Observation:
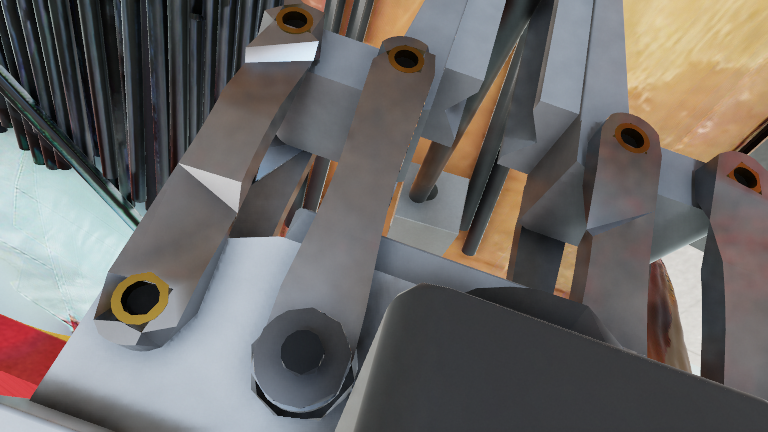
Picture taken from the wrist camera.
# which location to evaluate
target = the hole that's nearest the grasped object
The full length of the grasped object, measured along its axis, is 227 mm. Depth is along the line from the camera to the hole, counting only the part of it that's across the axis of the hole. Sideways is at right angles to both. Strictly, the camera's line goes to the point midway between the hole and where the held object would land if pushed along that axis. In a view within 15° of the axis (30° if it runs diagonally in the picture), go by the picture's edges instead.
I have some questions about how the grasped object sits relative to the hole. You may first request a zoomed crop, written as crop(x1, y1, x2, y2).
crop(370, 150, 470, 250)
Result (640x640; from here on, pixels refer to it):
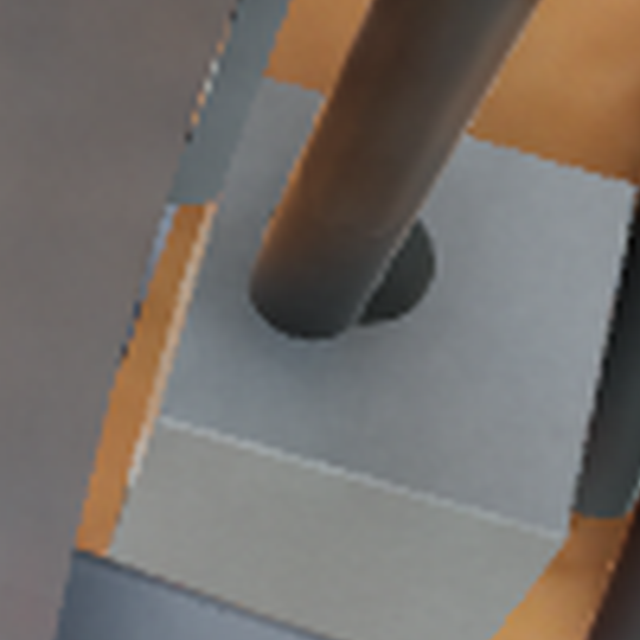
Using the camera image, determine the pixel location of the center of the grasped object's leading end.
(305, 290)
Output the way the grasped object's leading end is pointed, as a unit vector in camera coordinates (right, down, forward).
[-0.10, 0.30, 0.95]
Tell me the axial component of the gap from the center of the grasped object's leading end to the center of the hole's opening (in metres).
0.004 m
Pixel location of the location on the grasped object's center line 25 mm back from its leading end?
(355, 192)
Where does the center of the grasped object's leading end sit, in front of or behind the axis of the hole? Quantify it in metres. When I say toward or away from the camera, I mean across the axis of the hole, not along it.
In front, 0.008 m
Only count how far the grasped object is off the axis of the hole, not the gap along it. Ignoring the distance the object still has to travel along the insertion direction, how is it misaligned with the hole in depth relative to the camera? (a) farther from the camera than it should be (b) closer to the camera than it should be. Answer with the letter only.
b
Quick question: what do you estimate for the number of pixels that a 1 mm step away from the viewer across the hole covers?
8.8
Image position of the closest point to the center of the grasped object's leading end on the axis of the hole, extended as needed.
(359, 230)
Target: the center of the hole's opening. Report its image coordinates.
(349, 251)
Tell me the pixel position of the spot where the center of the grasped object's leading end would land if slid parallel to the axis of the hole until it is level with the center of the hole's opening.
(297, 310)
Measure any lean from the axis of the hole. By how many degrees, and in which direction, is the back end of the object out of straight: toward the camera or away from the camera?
6.8°, toward the camera
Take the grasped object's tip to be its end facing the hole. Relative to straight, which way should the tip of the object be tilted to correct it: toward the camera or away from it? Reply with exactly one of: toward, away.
toward
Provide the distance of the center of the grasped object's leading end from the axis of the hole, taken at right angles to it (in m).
0.009 m
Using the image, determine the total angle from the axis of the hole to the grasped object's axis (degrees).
7.0°
